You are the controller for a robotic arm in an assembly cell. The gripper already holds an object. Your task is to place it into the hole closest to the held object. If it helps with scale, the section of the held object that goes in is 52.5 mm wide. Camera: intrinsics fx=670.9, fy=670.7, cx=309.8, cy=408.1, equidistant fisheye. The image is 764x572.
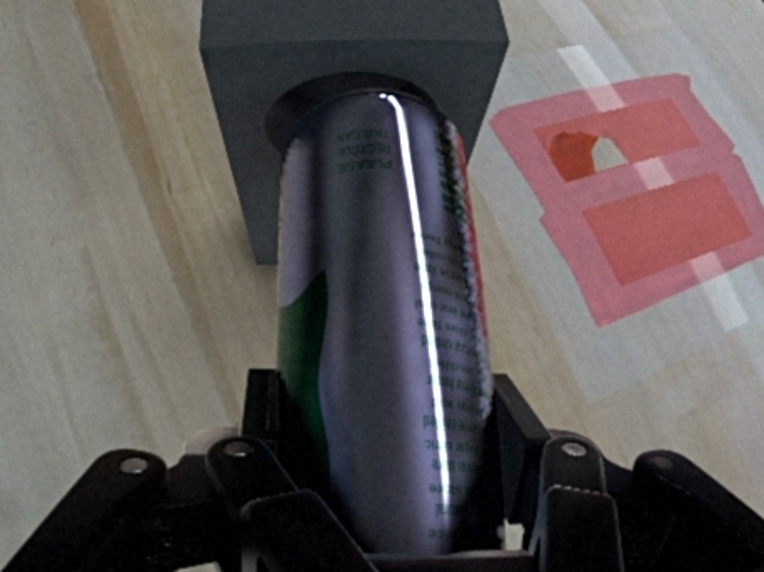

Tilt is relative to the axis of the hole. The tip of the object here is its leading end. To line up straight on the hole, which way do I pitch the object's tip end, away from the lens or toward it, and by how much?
Toward the lens, 9°

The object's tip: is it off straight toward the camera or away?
Away, by 9°.

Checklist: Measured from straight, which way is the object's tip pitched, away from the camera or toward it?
The tip is pitched 9° away from the camera.

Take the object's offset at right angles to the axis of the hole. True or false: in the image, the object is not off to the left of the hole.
True

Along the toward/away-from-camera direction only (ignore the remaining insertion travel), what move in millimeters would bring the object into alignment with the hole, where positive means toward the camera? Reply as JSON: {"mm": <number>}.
{"mm": -7.2}

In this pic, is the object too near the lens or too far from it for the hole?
Too near
